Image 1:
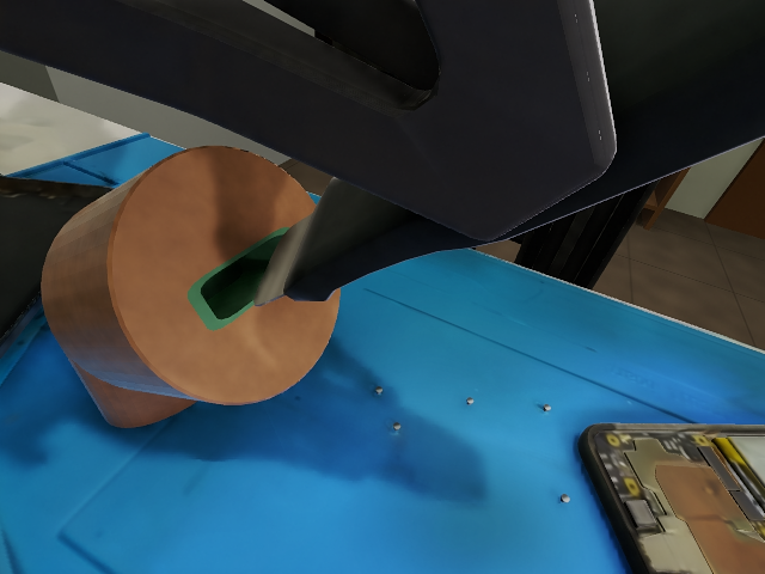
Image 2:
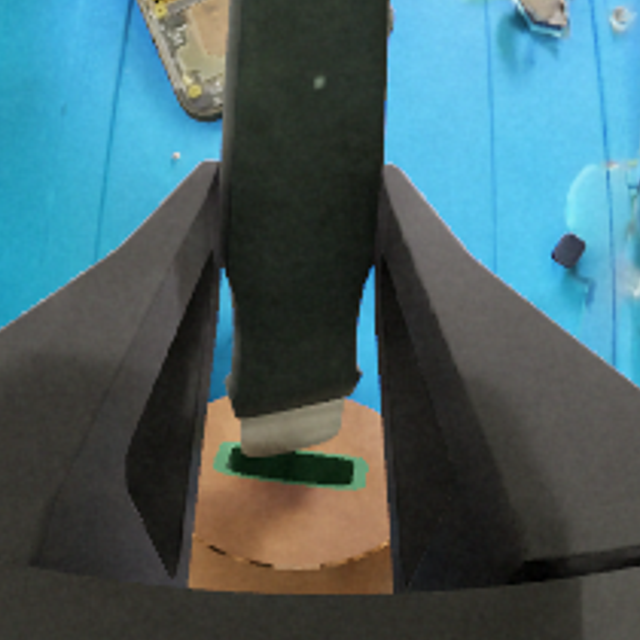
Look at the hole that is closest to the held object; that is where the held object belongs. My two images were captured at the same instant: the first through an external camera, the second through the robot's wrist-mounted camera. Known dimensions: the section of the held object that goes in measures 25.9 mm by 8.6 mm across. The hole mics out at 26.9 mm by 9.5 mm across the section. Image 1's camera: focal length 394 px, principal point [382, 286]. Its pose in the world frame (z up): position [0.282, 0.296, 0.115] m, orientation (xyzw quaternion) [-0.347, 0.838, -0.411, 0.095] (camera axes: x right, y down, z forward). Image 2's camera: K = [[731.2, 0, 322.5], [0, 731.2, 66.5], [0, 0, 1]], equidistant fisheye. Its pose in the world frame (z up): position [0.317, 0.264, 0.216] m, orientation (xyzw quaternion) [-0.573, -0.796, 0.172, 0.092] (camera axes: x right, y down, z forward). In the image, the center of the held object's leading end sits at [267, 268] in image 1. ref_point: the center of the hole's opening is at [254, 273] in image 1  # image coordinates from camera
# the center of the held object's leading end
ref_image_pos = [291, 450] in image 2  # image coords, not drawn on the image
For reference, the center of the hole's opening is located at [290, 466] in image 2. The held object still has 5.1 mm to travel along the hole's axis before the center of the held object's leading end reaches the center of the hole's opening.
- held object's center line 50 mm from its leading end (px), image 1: [452, 168]
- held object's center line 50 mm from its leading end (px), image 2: [298, 269]
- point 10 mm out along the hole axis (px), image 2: [292, 431]
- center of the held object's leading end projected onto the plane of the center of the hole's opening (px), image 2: [290, 467]
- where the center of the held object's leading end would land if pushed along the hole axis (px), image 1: [253, 271]
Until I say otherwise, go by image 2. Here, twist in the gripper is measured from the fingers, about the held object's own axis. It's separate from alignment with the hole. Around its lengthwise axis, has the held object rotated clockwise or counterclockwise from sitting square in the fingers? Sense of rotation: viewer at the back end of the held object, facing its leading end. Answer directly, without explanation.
counterclockwise
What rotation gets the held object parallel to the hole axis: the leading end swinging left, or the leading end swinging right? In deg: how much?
0°
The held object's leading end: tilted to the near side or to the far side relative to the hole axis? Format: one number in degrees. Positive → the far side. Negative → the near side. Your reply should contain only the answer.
+11
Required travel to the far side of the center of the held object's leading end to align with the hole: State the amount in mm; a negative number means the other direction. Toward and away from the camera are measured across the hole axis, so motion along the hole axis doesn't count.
+1
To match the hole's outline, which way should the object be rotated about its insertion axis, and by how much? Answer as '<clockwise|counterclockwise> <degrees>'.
clockwise 26
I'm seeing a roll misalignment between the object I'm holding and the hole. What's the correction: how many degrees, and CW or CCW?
26° CW
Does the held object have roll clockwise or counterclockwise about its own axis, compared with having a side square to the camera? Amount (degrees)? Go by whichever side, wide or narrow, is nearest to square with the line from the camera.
counterclockwise, 19°
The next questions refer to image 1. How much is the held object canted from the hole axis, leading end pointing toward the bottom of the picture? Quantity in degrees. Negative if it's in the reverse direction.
+10
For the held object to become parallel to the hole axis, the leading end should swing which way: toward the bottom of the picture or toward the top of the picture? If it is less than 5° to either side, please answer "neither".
up
